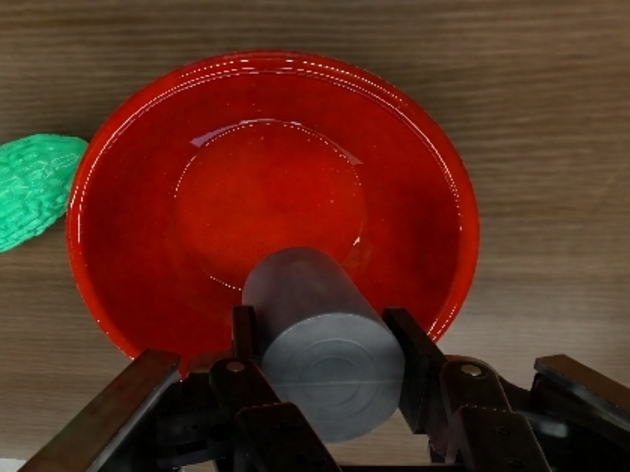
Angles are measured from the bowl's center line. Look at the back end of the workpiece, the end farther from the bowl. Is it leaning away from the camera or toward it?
Toward it
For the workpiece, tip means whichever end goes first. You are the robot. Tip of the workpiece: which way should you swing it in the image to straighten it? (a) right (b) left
a
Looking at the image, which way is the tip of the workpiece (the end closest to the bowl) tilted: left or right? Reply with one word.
left
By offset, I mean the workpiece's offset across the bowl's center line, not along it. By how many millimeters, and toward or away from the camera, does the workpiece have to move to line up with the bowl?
8 mm toward the camera.
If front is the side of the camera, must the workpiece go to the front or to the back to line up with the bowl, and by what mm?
To the front, 8 mm.
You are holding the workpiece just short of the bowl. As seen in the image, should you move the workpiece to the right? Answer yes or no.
No
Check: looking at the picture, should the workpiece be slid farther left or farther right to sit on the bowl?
Farther left
